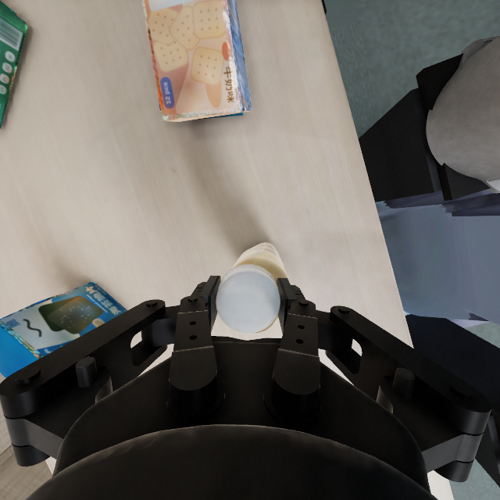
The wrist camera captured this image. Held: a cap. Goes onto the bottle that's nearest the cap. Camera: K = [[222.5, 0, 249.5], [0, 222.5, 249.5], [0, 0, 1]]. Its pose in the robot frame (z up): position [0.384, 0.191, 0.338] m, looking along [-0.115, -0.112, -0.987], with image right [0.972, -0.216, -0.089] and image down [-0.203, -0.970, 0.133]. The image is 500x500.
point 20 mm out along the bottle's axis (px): x=251, y=323

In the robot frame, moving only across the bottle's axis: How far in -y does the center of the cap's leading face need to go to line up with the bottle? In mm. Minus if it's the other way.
17
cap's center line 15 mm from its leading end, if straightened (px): x=246, y=300

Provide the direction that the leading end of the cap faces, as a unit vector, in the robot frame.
[-0.08, 0.04, -1.00]
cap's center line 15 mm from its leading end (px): x=248, y=300

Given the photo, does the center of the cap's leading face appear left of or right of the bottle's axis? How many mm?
6 mm left

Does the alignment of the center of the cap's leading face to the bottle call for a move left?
no
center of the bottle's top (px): x=253, y=310
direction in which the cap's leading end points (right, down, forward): [0.00, -0.15, 0.99]

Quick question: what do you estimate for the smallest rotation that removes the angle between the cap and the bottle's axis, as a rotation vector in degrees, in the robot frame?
[-2, -5, 0]

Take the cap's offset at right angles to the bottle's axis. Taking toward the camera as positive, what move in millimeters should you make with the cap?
-15 mm

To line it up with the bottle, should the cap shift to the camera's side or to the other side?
the other side
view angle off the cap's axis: 20 degrees
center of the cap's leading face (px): x=248, y=292
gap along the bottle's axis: 8 mm

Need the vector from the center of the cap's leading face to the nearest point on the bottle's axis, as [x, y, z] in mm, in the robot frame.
[-0.6, -16.7, 0.0]
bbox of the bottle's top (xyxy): [229, 287, 277, 333]
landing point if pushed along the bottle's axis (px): x=249, y=289

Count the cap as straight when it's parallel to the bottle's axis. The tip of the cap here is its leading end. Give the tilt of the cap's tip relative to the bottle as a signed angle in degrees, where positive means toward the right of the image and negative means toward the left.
-5°

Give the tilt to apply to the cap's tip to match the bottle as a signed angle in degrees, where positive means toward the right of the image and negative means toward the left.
+5°
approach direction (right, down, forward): [0.09, -0.13, 0.99]
